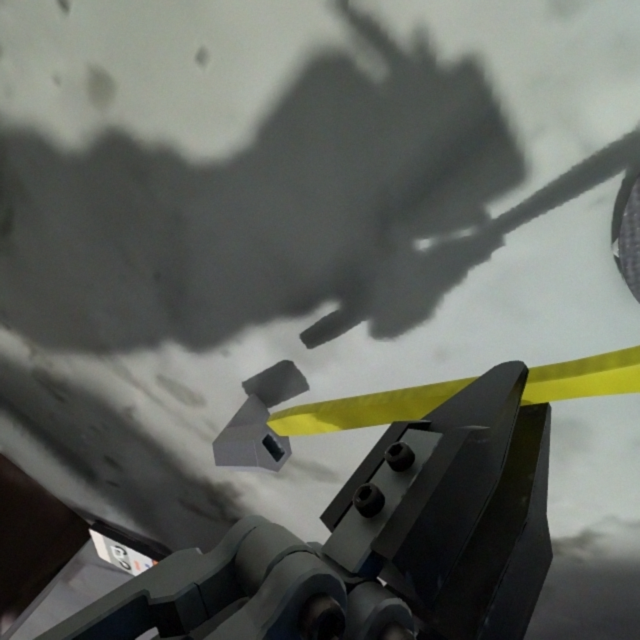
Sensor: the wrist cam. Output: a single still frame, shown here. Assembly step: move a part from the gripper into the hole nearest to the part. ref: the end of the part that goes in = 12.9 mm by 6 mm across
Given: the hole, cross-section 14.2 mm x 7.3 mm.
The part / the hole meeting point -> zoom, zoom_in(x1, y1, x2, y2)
zoom_in(210, 370, 360, 520)
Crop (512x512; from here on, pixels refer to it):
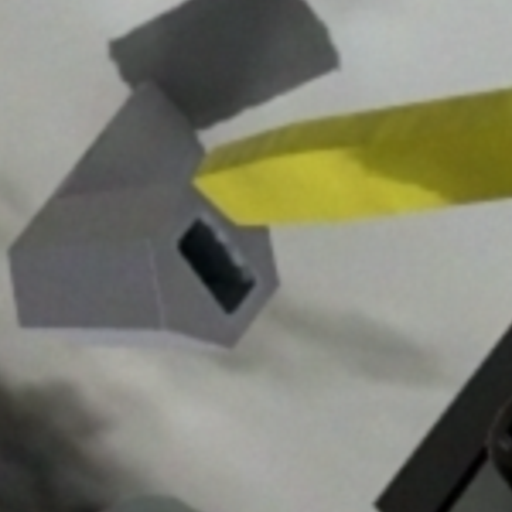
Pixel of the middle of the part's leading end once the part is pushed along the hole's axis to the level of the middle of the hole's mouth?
(152, 194)
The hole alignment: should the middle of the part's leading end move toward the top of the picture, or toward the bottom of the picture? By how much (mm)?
Down, 10 mm
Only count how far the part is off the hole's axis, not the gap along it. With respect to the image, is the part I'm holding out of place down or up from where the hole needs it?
up
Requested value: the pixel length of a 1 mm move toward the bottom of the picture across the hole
7.2
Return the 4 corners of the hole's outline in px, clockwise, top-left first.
(205, 208), (258, 280), (229, 318), (174, 245)
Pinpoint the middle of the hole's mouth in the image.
(217, 263)
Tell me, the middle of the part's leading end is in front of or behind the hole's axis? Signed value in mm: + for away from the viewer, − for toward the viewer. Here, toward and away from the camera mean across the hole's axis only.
-11
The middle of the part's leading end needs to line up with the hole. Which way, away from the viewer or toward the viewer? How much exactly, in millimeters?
Away, 11 mm
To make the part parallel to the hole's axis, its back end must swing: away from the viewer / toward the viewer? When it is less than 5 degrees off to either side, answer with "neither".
neither
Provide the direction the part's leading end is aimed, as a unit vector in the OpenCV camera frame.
[-0.67, 0.28, 0.69]
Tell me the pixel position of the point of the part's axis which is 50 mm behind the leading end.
(496, 146)
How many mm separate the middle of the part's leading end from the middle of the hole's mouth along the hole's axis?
17 mm
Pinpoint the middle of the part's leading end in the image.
(222, 186)
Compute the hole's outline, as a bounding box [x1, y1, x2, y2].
[174, 208, 258, 318]
